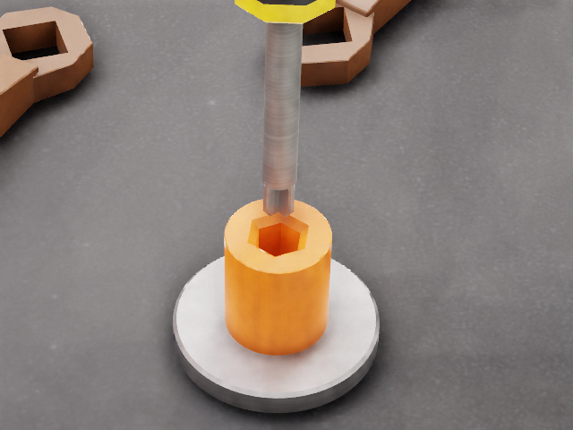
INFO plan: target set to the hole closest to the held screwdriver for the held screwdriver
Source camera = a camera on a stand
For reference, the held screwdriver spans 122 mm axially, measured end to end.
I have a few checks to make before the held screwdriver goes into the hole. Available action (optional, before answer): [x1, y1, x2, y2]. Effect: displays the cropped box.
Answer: [180, 110, 380, 310]
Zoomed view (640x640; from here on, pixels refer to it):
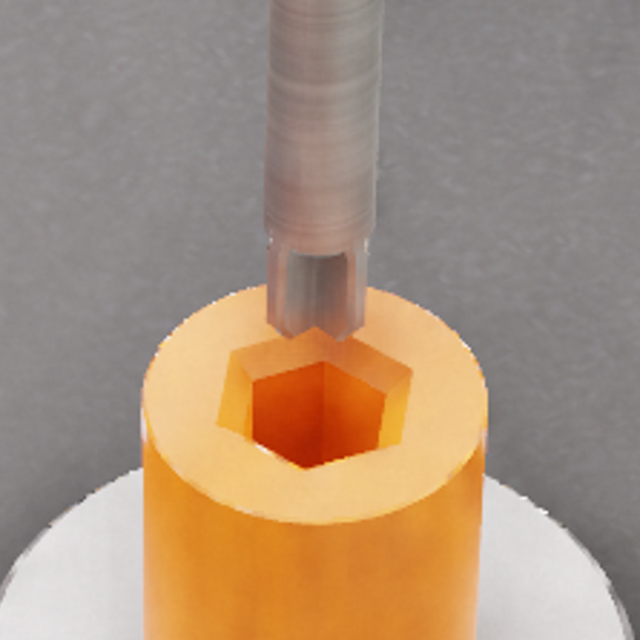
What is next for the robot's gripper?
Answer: Swing the held screwdriver's back end 6° toward the camera, pivoting on its bottom. Move the held screwdriver 7.0 mm toward the camera. Then slide it straight in.
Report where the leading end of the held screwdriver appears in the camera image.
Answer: [315, 319]
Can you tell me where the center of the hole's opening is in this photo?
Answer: [315, 397]
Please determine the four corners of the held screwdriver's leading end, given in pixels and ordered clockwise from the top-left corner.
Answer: [271, 289], [362, 292], [360, 349], [268, 345]
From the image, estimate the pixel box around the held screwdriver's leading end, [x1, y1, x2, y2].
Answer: [268, 289, 362, 349]
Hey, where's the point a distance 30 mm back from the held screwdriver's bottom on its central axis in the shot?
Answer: [325, 17]
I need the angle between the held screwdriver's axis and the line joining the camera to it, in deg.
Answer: 52°
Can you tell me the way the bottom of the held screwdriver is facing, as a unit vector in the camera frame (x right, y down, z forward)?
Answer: [-0.03, 0.79, 0.61]
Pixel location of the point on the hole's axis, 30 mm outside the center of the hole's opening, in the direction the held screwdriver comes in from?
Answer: [321, 123]
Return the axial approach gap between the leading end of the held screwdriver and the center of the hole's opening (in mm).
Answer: 2.0 mm
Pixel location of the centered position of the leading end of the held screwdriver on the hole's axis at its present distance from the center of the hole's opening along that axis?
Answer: [315, 379]
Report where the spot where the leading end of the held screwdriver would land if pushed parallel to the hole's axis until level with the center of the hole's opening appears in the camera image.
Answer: [315, 337]
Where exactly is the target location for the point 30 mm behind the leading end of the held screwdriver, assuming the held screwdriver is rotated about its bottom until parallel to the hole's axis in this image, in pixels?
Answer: [322, 43]
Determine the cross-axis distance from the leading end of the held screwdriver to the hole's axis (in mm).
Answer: 7.0 mm
